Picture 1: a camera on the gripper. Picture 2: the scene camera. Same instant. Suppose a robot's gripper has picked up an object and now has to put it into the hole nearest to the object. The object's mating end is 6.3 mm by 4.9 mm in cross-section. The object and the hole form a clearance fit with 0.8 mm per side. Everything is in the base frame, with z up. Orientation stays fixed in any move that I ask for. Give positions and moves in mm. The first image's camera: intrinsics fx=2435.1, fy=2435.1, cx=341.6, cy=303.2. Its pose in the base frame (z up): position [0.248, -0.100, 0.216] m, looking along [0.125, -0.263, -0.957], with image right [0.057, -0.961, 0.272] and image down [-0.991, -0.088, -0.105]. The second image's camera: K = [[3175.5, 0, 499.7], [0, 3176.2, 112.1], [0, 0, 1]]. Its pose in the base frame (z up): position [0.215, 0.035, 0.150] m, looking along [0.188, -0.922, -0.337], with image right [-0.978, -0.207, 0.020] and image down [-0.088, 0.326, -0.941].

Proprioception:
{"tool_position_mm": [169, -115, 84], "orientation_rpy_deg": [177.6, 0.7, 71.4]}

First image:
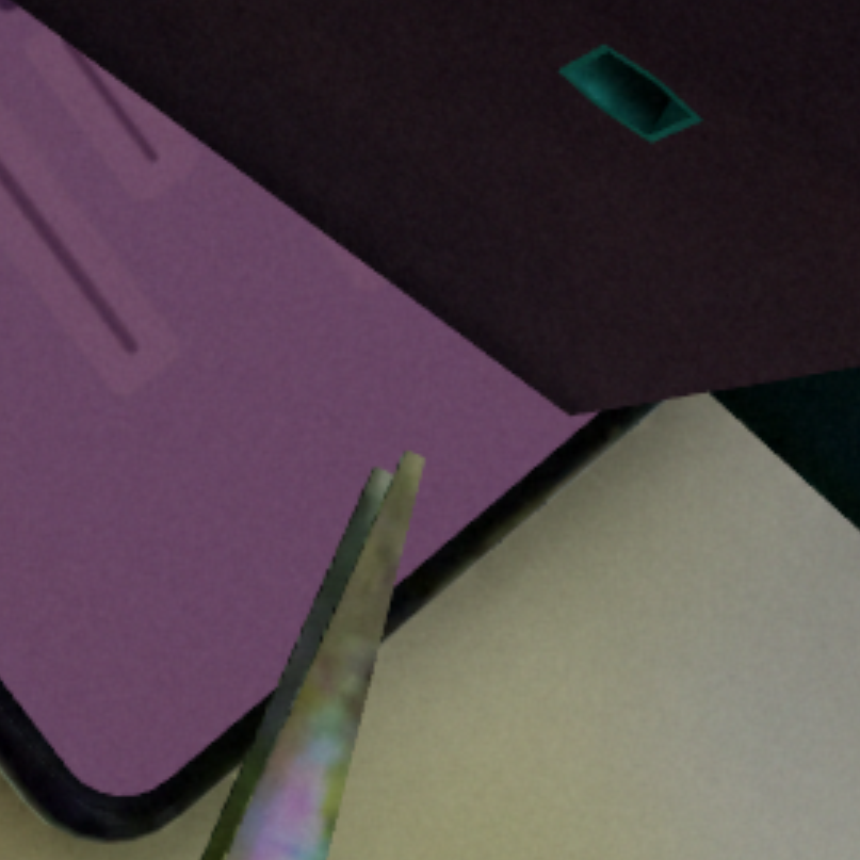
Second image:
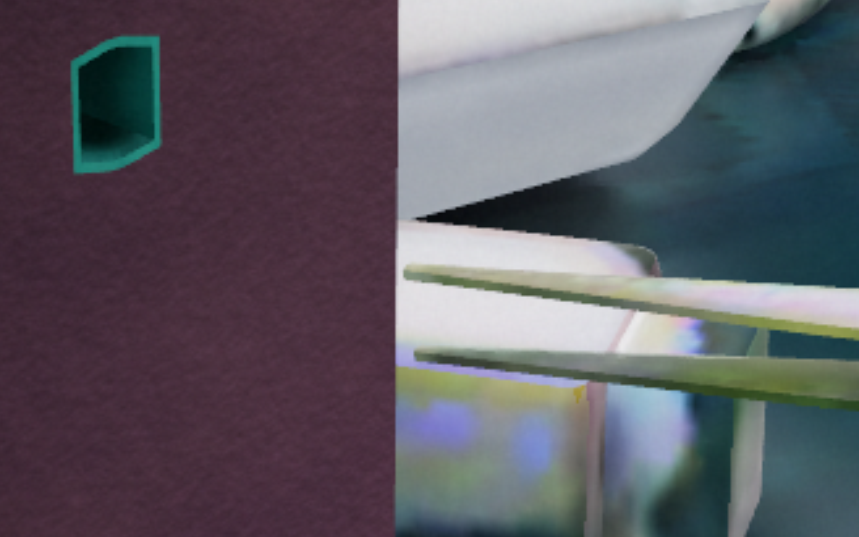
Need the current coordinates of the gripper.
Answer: [169, -115, 84]

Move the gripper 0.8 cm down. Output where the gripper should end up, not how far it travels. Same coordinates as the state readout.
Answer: [169, -115, 76]
